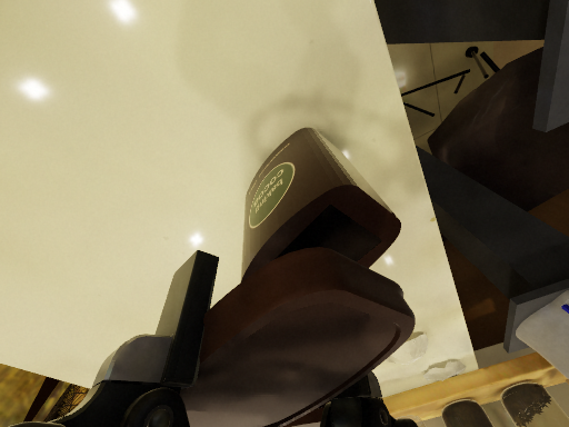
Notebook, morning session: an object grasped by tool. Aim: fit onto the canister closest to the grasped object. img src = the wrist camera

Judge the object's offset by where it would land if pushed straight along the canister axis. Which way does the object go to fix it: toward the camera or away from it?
Away from the camera, 8.0 mm.

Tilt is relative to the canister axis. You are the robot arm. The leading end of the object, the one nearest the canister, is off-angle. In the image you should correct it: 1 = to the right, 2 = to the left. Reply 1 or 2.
1

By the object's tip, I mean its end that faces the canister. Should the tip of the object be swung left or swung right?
It should be swung right.

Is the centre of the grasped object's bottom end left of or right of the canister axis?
left

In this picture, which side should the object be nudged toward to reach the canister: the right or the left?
It should be nudged toward the right.
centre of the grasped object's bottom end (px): (274, 348)
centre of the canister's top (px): (317, 260)
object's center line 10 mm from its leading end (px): (280, 377)
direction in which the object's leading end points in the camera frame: [-0.21, -0.56, 0.80]
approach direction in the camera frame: [-0.11, -0.57, 0.82]
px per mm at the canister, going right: 1.8
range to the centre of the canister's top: 13.8 cm
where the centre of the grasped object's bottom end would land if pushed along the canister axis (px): (268, 259)
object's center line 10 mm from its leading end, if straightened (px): (277, 378)
